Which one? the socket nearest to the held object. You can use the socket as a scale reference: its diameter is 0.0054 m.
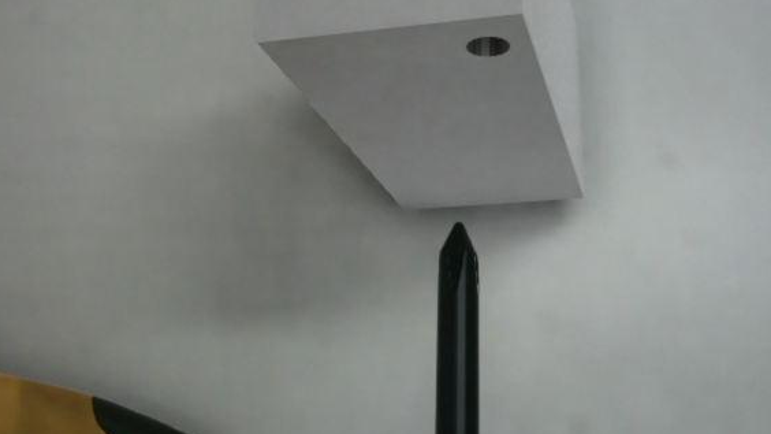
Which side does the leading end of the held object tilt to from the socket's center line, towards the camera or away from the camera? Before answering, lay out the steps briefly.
Leading end at [459, 223]
20 mm back along its center line: [456, 401]
If it were straight, that would be at [459, 404]
The difference has a component of 2.0 px towards the camera
At about 1.21 px/mm, that's 2.0 / 1.21 = 1.7 mm
Its back end leans asin(1.7 / 20) = 5° that way, so its leading end points away from the camera
So: Away

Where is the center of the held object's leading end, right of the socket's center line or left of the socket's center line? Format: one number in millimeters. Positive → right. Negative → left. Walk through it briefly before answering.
Leading end at [459, 223], socket at [488, 46]
Gap along the axis ≈ 23.2 mm
Pushed straight in, it lands at [458, 39]
Its miss has a component of 29.1 px left
Scale that way ≈ 8.21 px/mm
Offset = 29.1 / 8.21 = 3.5 mm
So: -3.5

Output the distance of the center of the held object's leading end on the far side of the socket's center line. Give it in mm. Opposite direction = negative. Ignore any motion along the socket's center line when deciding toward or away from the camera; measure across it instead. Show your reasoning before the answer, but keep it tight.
Leading end at [459, 223], socket at [488, 46]
Gap along the axis ≈ 23.2 mm
Pushed straight in, it lands at [458, 39]
Its miss has a component of 8.2 px towards the camera
Scale that way ≈ 3.75 px/mm
Offset = 8.2 / 3.75 = 2.2 mm
So: -2.2
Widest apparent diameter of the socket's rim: 44 px
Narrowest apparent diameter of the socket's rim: 20 px
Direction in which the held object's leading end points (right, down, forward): [0.03, -0.90, 0.43]
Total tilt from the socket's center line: 5°
